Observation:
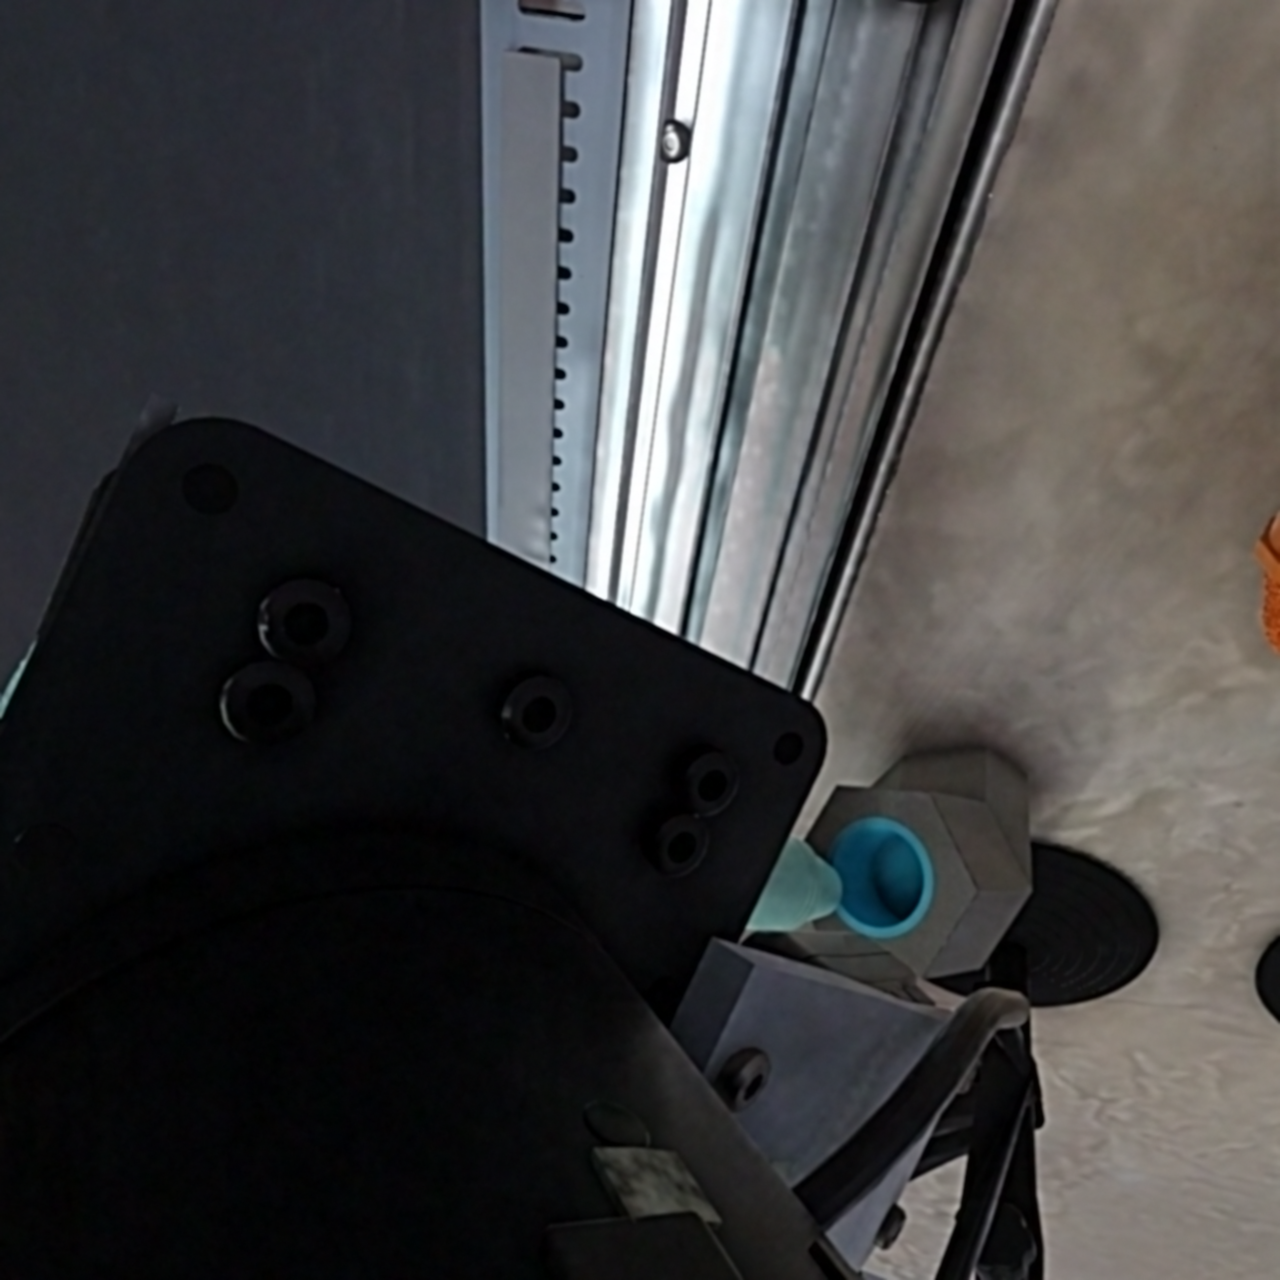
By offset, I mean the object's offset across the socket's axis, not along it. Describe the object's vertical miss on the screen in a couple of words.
Too far down
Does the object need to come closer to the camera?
Yes.
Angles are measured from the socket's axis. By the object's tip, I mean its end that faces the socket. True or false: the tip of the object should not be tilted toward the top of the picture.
False
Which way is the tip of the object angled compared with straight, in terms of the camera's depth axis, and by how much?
Away from the camera, 2°
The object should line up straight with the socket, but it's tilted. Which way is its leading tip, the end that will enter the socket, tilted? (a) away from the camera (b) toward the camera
a
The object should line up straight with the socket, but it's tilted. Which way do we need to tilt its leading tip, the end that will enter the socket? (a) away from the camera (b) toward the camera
b
